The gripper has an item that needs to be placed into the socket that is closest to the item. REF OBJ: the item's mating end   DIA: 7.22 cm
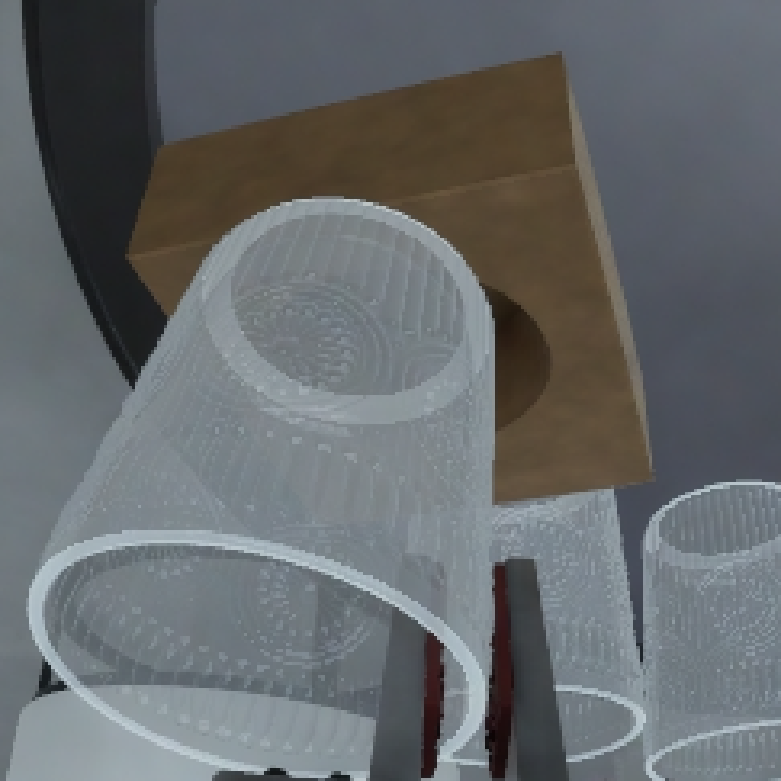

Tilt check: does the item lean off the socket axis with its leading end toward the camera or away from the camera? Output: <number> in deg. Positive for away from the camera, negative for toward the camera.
8.5

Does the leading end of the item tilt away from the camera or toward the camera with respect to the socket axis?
Away

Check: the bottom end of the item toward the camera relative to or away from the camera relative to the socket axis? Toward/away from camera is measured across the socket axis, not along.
Toward

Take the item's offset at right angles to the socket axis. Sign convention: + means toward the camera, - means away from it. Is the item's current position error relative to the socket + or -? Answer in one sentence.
The error is +.

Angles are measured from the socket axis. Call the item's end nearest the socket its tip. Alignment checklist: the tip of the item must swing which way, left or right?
left

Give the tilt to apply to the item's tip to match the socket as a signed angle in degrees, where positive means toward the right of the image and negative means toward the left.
-5.7°

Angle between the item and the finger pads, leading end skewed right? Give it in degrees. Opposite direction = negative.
4.4

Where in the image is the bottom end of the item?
(346, 310)

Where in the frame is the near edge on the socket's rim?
(415, 268)

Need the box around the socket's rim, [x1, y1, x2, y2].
[259, 269, 551, 448]

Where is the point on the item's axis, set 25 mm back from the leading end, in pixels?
(326, 386)

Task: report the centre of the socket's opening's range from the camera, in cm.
26.7 cm

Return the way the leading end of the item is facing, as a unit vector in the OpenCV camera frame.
[0.13, -0.62, 0.78]

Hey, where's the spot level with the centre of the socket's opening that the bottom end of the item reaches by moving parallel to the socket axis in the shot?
(348, 294)
